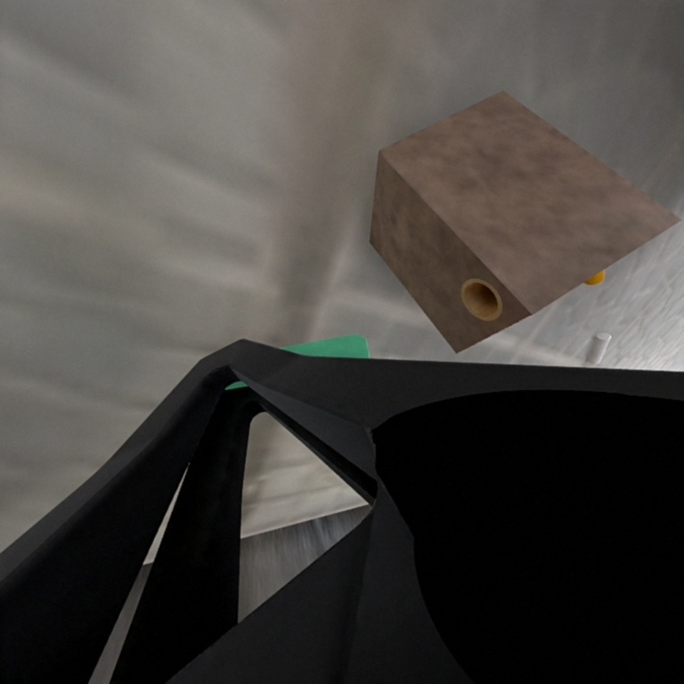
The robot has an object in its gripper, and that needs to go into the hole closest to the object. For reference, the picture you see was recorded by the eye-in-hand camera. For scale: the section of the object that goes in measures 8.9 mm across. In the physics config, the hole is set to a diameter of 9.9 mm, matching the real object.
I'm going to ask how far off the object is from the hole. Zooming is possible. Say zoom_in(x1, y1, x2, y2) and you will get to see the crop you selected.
zoom_in(230, 180, 540, 490)
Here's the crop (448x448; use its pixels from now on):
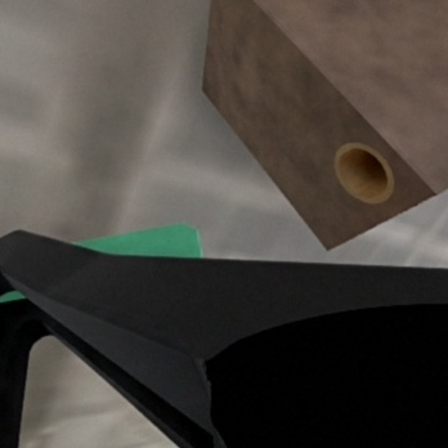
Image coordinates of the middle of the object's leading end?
(199, 243)
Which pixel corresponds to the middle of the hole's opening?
(361, 173)
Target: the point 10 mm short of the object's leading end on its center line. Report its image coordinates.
(147, 252)
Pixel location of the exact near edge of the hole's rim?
(381, 163)
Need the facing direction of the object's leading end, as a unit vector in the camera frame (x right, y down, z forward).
[0.96, -0.18, -0.20]
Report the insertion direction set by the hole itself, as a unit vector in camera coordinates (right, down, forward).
[0.86, -0.50, 0.11]
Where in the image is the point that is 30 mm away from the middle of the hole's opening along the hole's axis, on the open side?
(220, 259)
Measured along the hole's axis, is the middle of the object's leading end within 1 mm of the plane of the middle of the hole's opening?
No
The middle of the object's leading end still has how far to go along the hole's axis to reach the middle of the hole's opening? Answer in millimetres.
30.8 mm
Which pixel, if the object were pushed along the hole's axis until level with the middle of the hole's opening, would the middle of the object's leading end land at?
(334, 162)
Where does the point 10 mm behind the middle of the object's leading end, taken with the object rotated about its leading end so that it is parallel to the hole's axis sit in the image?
(151, 271)
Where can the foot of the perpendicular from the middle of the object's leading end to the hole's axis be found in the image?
(216, 261)
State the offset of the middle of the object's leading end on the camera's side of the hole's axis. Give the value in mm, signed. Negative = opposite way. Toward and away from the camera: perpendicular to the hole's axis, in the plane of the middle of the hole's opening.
-4.0
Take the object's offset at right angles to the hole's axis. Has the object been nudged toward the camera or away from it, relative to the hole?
Away from it
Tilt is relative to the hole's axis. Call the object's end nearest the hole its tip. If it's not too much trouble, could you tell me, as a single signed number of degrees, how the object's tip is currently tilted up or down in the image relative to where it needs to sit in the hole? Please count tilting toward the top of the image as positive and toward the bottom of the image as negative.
-21°
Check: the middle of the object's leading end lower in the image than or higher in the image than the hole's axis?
Higher
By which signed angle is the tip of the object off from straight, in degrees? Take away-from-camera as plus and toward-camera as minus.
-16°
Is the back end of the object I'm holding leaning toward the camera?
No.
